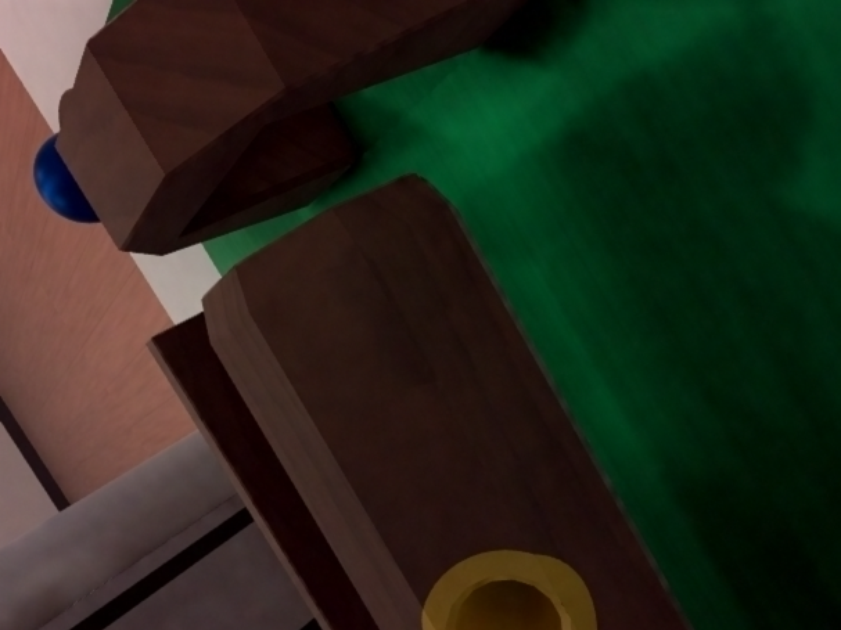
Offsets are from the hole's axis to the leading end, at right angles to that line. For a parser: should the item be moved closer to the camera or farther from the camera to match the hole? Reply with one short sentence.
It should be moved farther from the camera.
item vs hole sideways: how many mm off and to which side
4.9 mm, left
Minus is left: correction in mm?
4.9 mm
